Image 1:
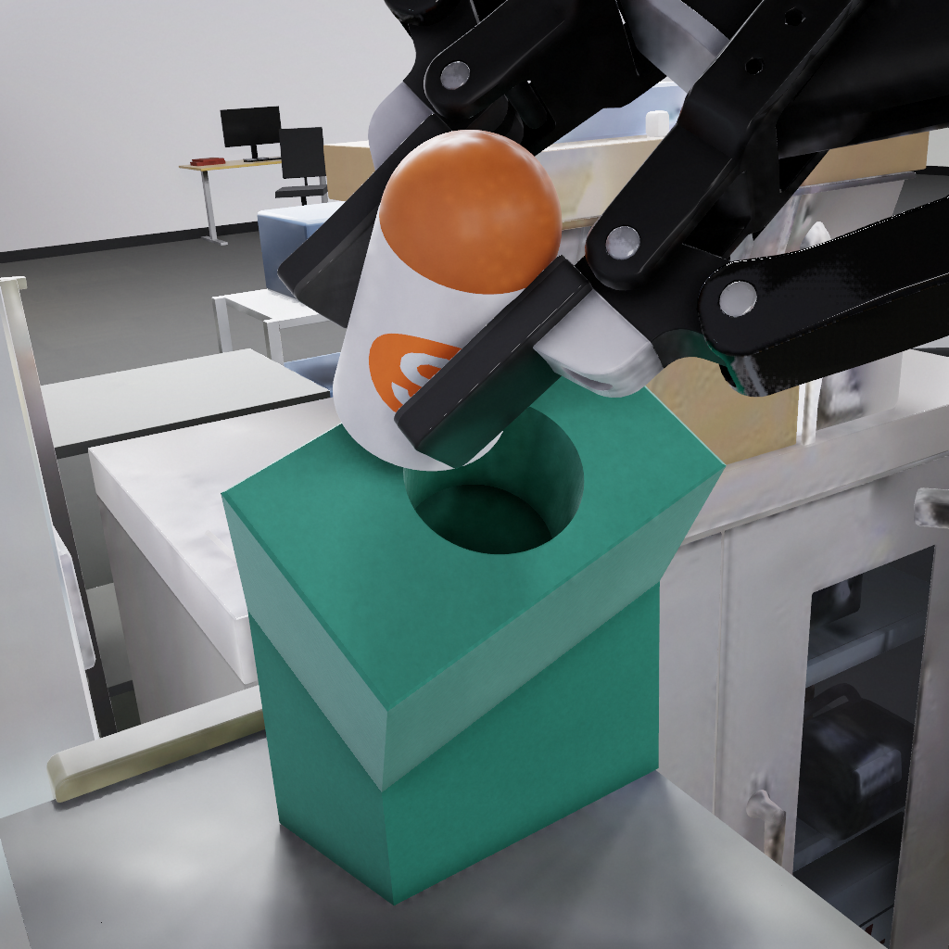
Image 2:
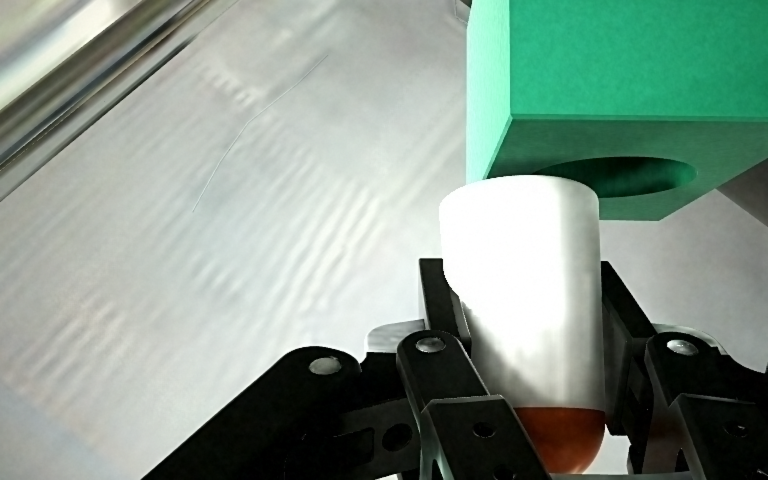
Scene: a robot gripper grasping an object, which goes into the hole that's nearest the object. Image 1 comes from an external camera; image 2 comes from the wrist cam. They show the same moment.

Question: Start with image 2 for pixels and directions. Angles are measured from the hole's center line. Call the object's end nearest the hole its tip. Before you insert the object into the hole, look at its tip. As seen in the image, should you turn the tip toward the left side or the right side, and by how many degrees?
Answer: The right side, 3.0 degrees

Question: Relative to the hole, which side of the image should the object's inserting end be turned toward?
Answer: Right

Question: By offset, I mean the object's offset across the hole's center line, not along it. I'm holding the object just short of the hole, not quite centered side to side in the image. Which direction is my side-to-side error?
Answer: Leftward.

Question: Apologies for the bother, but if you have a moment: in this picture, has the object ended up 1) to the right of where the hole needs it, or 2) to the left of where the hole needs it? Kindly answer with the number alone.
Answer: 2

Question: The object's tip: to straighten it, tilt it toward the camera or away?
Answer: Toward, by 7.8°.

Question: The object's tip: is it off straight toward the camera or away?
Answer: Away, by 7.8°.
